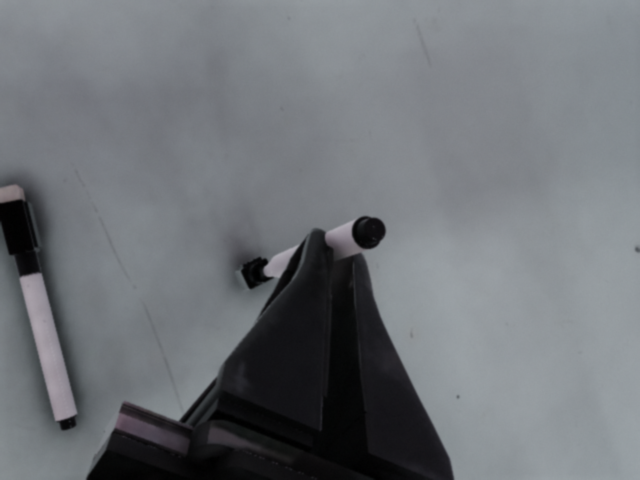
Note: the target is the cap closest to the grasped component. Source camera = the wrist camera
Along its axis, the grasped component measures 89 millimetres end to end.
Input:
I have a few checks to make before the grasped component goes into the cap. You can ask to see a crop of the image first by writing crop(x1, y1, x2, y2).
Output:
crop(220, 210, 320, 310)
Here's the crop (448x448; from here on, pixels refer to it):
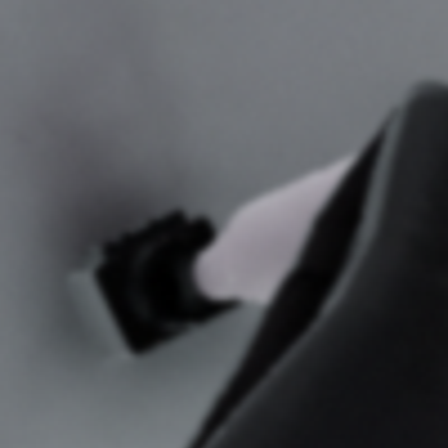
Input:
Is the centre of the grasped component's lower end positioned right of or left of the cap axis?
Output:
Left
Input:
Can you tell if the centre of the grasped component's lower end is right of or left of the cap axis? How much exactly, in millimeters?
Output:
3.2 mm left
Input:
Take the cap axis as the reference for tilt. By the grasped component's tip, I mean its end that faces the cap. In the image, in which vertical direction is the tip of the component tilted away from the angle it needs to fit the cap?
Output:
Down
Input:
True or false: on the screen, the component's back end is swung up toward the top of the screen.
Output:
True
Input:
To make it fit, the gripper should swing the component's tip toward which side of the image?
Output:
Right
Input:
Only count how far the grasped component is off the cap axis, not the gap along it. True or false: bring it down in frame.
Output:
False
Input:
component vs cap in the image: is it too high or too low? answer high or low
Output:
low
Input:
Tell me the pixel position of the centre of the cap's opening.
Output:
(186, 279)
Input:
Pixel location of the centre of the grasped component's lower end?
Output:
(200, 280)
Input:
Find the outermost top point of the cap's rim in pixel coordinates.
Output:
(187, 243)
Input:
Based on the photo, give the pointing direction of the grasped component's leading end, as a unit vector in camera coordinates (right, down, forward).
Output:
[-0.42, 0.18, 0.89]
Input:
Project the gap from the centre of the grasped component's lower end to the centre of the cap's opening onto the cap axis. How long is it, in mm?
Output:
Can't tell exactly when looking along the axis: roughly 22 to 49 mm. A look from the side would help.
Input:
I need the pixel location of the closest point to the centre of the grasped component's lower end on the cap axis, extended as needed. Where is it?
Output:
(235, 263)
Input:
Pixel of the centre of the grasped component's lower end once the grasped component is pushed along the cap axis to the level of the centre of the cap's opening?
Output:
(154, 294)
